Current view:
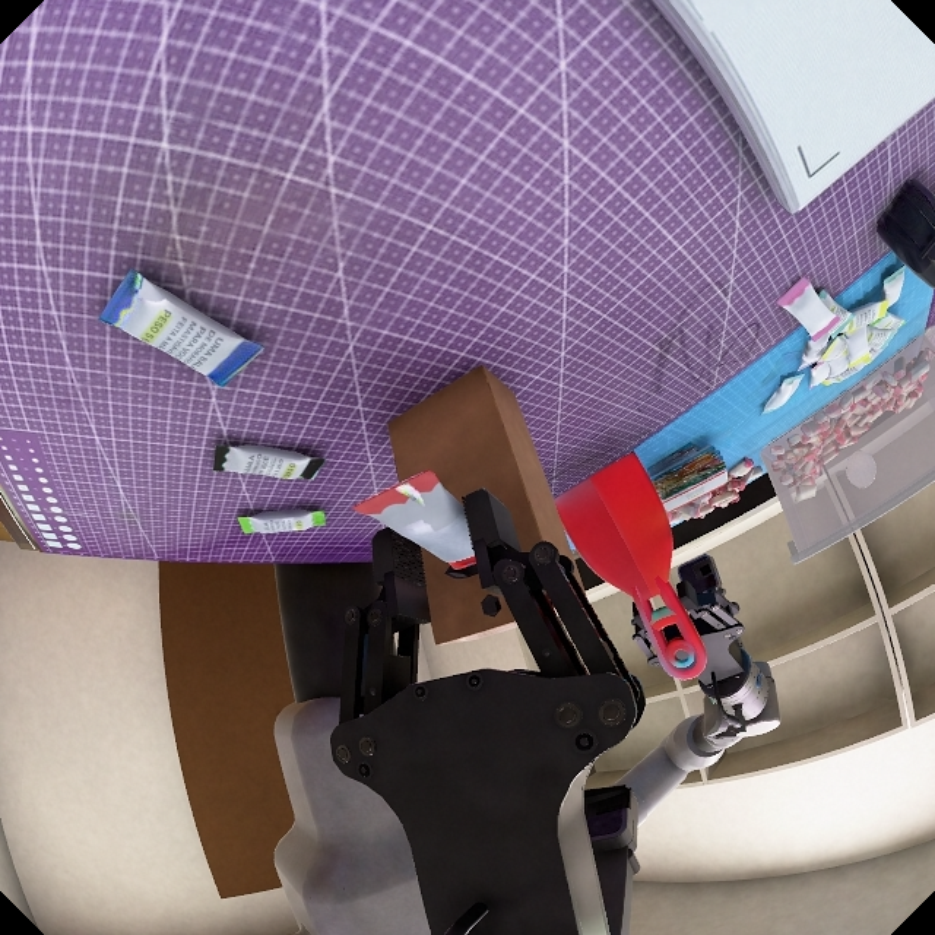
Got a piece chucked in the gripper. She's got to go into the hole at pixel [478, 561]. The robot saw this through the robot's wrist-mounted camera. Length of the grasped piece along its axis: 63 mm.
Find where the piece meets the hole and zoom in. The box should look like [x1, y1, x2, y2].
[310, 330, 630, 650]
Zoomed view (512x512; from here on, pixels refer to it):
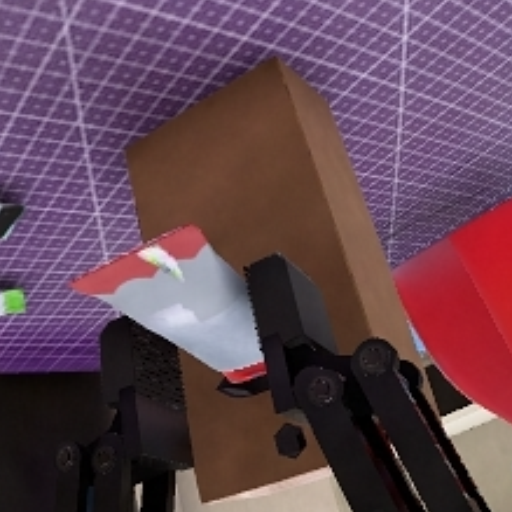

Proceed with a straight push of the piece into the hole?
No. Tilt the piece's rear end 13.5° down in the image, pivoting on its leading end. Move the piece 1 mm down in the image and 8 mm away from the camera. Then slide it straight in.

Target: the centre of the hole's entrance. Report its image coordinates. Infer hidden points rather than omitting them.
(270, 369)

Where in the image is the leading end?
(282, 365)

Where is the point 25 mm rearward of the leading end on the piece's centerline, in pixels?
(231, 330)

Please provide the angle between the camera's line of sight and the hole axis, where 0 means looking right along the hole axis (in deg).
30.2°

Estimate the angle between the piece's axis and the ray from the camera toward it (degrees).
32.1°

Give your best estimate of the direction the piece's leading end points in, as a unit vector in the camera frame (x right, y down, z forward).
[0.47, 0.47, 0.75]

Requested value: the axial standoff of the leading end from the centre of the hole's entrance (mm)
8 mm

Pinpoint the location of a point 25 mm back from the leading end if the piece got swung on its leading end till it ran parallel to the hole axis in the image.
(225, 356)

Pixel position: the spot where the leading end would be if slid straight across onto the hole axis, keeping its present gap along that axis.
(255, 367)

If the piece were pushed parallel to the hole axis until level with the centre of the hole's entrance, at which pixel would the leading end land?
(296, 368)
